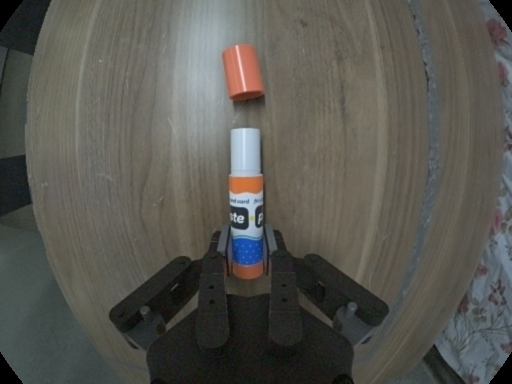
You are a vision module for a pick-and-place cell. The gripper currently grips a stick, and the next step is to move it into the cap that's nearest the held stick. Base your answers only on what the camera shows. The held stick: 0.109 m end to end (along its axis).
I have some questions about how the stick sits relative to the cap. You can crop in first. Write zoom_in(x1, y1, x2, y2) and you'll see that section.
zoom_in(120, 60, 320, 260)
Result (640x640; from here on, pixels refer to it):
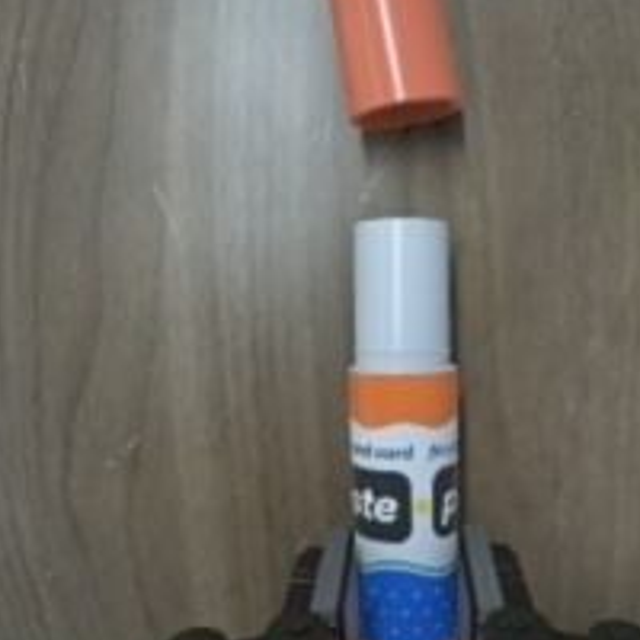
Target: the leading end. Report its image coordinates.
[401, 224]
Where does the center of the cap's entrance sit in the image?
[405, 114]
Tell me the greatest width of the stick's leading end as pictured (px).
94 px
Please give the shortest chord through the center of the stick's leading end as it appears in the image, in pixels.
12 px
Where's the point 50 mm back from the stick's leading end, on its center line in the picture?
[404, 448]
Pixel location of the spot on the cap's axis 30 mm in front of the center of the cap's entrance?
[429, 244]
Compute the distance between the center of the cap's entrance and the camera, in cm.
15.1 cm
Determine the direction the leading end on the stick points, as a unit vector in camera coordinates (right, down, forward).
[-0.01, -0.99, -0.17]
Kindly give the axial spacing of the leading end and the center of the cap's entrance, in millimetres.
24 mm
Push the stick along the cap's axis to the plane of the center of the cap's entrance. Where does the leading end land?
[382, 118]
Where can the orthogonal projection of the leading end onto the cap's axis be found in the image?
[424, 220]
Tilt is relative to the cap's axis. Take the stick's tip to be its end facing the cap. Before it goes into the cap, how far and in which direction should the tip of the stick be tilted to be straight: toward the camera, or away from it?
4° toward the camera
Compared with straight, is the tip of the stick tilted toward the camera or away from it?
The tip is tilted 4° away from the camera.
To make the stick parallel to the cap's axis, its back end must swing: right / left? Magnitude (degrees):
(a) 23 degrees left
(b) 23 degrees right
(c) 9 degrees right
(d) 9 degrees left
c
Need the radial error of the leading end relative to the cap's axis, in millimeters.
5 mm
